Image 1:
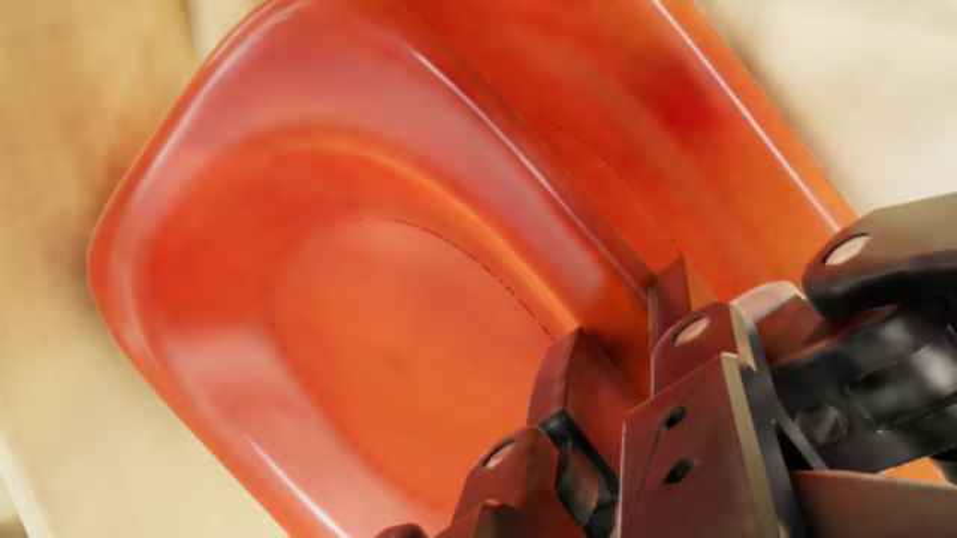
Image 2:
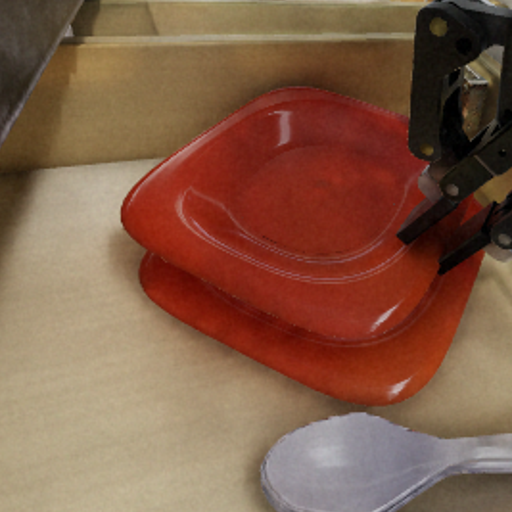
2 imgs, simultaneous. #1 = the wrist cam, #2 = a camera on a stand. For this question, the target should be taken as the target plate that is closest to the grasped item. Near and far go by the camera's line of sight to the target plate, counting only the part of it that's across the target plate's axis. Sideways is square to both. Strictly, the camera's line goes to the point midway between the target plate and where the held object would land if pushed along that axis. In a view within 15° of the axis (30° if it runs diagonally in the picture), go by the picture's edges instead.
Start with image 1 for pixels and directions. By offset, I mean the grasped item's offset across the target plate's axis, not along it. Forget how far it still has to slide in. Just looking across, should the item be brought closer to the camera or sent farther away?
closer

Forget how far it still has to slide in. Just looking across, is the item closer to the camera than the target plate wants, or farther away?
farther away

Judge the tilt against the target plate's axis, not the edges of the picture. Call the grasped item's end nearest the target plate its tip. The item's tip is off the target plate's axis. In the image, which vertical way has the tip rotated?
Up
